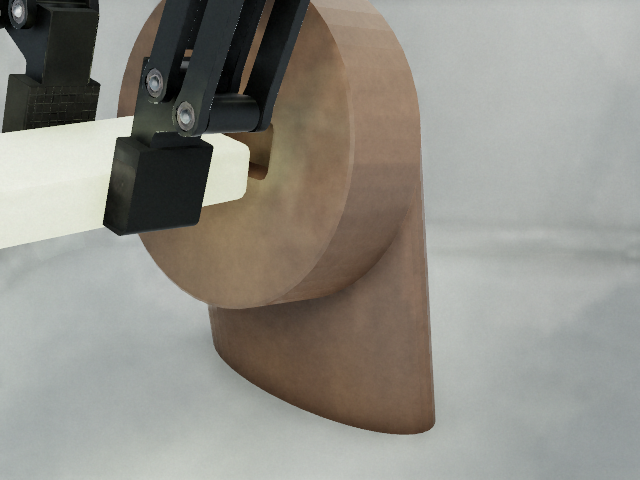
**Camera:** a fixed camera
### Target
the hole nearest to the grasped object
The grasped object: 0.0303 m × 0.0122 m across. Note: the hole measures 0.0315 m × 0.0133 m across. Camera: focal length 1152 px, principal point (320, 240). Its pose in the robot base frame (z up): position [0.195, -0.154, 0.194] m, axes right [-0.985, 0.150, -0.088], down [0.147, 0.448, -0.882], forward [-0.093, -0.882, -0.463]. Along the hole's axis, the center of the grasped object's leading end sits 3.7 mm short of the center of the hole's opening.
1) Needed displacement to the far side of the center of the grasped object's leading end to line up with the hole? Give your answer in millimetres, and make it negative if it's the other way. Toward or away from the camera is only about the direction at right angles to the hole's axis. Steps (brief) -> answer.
Leading end at (211, 152), hole at (221, 137)
Gap along the axis ≈ 3.7 mm
Pushed straight in, it lands at (223, 152)
Its miss has a component of 1.5 px to the near side
Scale that way ≈ 3.05 px/mm
Offset = 1.5 / 3.05 = 0.5 mm
So: 0.5

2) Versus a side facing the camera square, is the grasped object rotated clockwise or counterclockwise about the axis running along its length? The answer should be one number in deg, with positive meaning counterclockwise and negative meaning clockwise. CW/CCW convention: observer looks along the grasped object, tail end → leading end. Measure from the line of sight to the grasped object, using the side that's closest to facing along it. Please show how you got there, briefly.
Across its leading end, its midline runs from (209, 177) to (213, 127)
Square to the camera, that would run from (215, 178) to (206, 126)
So it's rolled about 23° clockwise
So: -23

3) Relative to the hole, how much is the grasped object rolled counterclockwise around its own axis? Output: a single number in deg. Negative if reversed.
-5

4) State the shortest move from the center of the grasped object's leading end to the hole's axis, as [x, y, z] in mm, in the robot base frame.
[-0.1, -1.6, 2.9]

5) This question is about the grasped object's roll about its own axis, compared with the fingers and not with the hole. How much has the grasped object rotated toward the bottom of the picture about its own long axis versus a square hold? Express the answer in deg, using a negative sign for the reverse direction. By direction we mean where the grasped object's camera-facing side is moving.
-3

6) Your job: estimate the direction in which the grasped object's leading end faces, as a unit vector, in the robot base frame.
[-0.79, -0.57, -0.21]

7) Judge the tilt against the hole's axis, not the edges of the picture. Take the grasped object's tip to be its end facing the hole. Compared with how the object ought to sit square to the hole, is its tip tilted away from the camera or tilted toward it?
Toward it

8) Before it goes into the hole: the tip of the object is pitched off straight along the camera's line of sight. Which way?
Toward the lens

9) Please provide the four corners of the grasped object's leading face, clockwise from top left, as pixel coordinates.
(174, 109), (255, 146), (250, 197), (170, 158)

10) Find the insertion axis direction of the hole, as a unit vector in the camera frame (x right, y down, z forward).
[0.67, -0.06, 0.74]

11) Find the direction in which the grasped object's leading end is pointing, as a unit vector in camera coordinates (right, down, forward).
[0.71, -0.18, 0.68]

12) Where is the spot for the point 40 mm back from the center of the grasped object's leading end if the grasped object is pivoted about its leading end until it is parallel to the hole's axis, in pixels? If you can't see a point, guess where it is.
(61, 153)

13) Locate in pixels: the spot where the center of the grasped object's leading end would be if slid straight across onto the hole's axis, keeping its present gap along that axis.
(209, 137)

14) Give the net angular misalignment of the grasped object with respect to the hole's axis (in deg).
8 degrees
